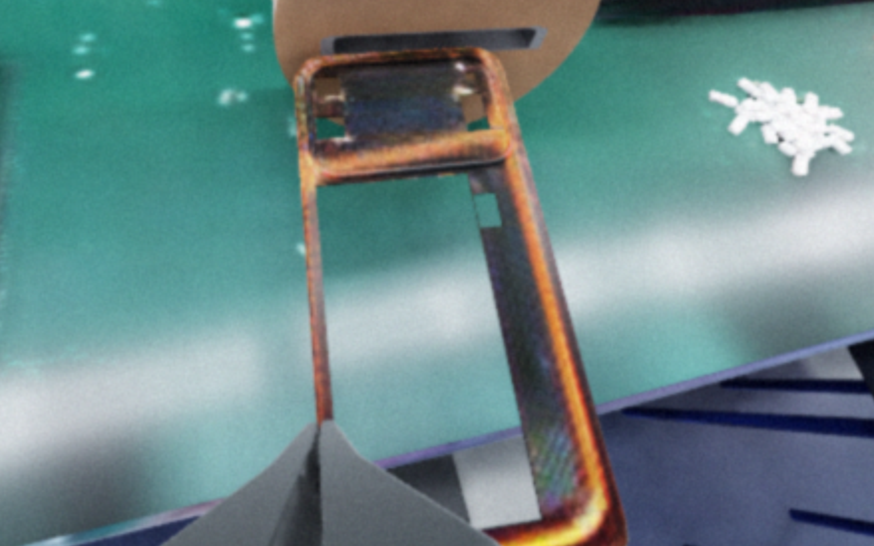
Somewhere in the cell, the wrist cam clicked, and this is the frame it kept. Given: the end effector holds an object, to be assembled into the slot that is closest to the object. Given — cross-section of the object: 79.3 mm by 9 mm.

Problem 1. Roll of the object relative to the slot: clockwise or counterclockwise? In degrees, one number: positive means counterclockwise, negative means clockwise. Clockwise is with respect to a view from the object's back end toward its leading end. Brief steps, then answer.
Across its leading end, its midline runs from (309,62) to (479,52)
Matched to the slot, that would run from (309,61) to (479,53)
So it's rolled about 1° counterclockwise
So: 1

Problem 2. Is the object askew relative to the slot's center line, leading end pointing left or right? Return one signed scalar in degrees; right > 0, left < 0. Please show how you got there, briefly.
Leading end at (396,57)
50 mm back along its center line: (415,174)
If it were straight, that would be at (418,167)
The difference has a component of 4.9 px left
At about 2.94 px/mm, that's 4.9 / 2.94 = 1.7 mm
Its back end leans asin(1.7 / 50) = 2° that way, so its leading end points right
So: 2

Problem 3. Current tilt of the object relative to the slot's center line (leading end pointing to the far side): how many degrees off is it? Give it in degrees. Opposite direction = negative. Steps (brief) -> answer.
If it were straight, the object would be seen about 46° from end-on
It's seen about 51° from end-on
Its back end leans 51 - 46 = 5° to the far side, so its leading end points to the near side
So: -5
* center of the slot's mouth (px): (435,43)
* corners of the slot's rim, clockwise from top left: (333,37), (538,27), (528,48), (333,58)
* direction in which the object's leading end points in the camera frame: [-0.12, -0.93, 0.34]
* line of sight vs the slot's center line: 46°
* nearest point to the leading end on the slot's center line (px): (438,51)
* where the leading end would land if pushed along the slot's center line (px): (394,48)
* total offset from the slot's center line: 16.5 mm
